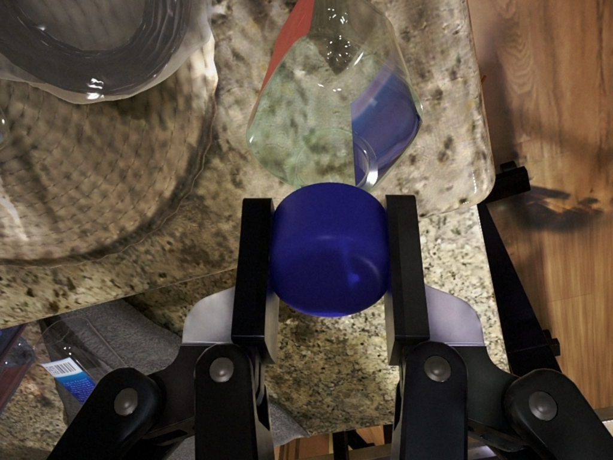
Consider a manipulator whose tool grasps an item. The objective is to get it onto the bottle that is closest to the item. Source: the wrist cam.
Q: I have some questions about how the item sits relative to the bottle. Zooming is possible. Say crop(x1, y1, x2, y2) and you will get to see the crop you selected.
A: crop(210, 10, 510, 310)
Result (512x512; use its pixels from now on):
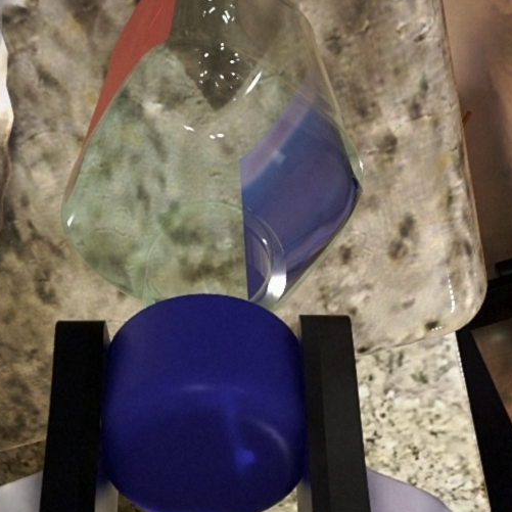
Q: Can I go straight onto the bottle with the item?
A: No. Tilt the item's rear end 6 degrees nearer to the camera, pivoting on its leading end. Shift the item 7 mm further from the camera. Then guide it straight on.
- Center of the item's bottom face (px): (204, 371)
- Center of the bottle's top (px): (207, 310)
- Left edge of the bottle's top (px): (140, 309)
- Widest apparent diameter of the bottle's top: 133 px
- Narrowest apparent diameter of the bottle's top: 113 px
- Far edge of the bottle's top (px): (206, 365)
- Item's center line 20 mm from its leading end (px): (203, 469)
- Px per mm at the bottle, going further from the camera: 4.4
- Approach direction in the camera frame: [0.05, -0.60, 0.80]
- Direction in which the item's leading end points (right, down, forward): [0.04, -0.68, 0.73]
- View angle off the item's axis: 43 degrees
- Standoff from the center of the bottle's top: 29 mm
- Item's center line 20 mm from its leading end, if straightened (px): (203, 459)
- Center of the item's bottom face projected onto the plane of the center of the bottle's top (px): (206, 277)
